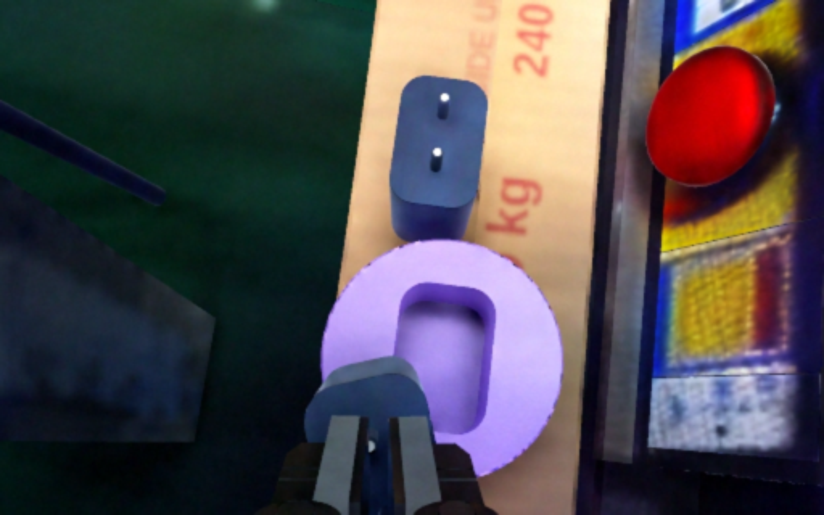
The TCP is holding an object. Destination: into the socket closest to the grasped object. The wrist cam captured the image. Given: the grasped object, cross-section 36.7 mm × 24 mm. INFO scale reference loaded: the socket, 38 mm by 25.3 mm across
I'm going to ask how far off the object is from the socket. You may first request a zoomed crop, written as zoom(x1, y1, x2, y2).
zoom(130, 110, 520, 500)
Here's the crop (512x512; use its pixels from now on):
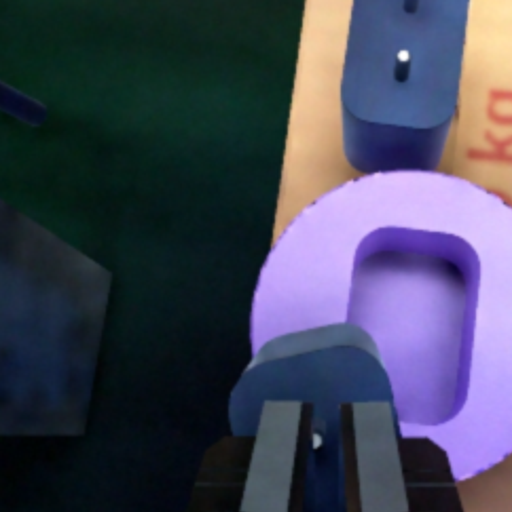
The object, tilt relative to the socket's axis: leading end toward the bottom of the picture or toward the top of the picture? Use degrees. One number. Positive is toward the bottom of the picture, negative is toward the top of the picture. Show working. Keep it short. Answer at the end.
Leading end at [329, 424]
50 mm back along its center line: [326, 481]
If it were straight, that would be at [321, 420]
The difference has a component of 60.2 px toward the bottom of the picture
At about 7.1 px/mm, that's 60.2 / 7.1 = 8.5 mm
Its top leans asin(8.5 / 50) = 10° that way, so its leading end points toward the top of the picture
Final answer: -10
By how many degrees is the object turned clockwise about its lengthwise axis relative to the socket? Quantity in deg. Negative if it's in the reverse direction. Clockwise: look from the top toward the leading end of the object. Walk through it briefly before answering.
Across its leading end, its midline runs from [266, 438] to [391, 410]
Matched to the socket, that would run from [265, 416] to [392, 432]
So it's rolled about 20° counterclockwise
Final answer: -20
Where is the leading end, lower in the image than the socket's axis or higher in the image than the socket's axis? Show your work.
Leading end at [329, 424], socket at [410, 324]
Gap along the axis ≈ 5.7 mm
Pushed straight in, it lands at [329, 424]
Its miss has a component of 100.5 px toward the bottom of the picture
Scale that way ≈ 5.19 px/mm
Offset = 100.5 / 5.19 = 19.4 mm
Final answer: Lower
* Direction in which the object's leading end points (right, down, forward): [-0.03, 0.04, 1.00]
